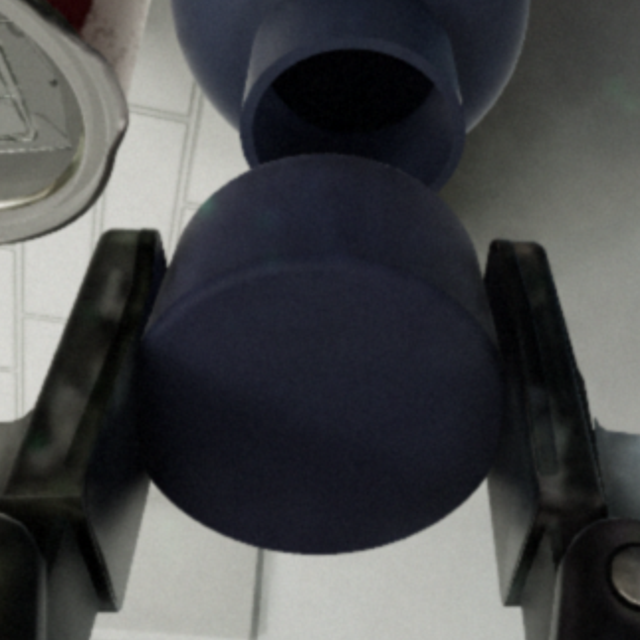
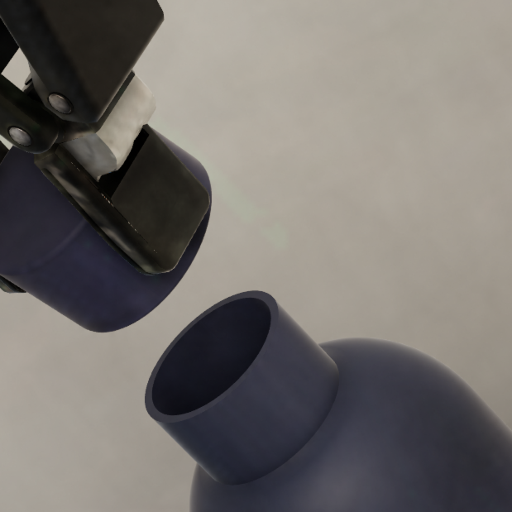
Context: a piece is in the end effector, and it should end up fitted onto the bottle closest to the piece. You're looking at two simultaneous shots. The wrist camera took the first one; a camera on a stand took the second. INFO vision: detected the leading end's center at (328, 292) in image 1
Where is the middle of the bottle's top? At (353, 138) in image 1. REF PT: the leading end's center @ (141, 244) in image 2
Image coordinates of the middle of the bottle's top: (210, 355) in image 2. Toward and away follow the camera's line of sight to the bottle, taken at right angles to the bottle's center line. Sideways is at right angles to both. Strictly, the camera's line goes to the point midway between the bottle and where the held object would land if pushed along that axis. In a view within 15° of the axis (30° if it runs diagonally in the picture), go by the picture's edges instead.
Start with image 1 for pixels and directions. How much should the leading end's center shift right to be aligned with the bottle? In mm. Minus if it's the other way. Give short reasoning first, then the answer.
Leading end at (328, 292), bottle at (353, 138)
Gap along the axis ≈ 30.4 mm
Pushed straight on, it lands at (331, 161)
Its miss has a component of 22.3 px left
Scale that way ≈ 6.14 px/mm
Offset = 22.3 / 6.14 = 3.6 mm
Answer: 3.6

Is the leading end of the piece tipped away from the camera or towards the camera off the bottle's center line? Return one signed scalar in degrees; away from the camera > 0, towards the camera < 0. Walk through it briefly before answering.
Leading end at (328, 292)
20 mm back along its center line: (322, 383)
If it were straight, that would be at (325, 410)
The difference has a component of 23.4 px towards the camera
At about 5.23 px/mm, that's 23.4 / 5.23 = 4.5 mm
Its tail end leans asin(4.5 / 20) = 13° that way, so its leading end points away from the camera
Answer: 13

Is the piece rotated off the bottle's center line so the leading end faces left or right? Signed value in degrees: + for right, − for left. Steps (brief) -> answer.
Leading end at (328, 292)
20 mm back along its center line: (322, 383)
If it were straight, that would be at (325, 410)
The difference has a component of 2.4 px left
At about 8.45 px/mm, that's 2.4 / 8.45 = 0.3 mm
Its tail end leans asin(0.3 / 20) = 1° that way, so its leading end points right
Answer: 1

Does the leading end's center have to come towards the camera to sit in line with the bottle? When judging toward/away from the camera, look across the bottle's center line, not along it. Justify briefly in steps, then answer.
Image 1: leading end at (328, 292), bottle at (353, 138)
Image 2: leading end at (141, 244), bottle at (210, 355)
Let g be the gap along the axis, d the offset away from image 1's camera, and s the offset to the right in image 1
s ≈ -3.6 mm
In image 1 it looks 21.1 mm out along the axis: 0.57 g + 0.82 d + 0.02 s = 21.1
In image 2 it looks 26.7 mm out along the axis: 0.89 g + 0.24 d + 0.39 s = 26.7
Solving: g = 30.3 mm, d = 4.8 mm
Answer: Yes
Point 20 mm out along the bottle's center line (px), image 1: (354, 218)
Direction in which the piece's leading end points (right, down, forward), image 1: [-0.06, -0.49, 0.87]
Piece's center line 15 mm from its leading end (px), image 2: (90, 209)
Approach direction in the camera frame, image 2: [0.62, 0.66, 0.42]
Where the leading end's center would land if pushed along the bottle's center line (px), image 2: (231, 337)

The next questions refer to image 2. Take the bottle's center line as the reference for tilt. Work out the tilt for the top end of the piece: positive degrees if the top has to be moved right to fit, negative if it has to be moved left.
+10°

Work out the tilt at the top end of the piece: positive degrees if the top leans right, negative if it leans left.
-10°
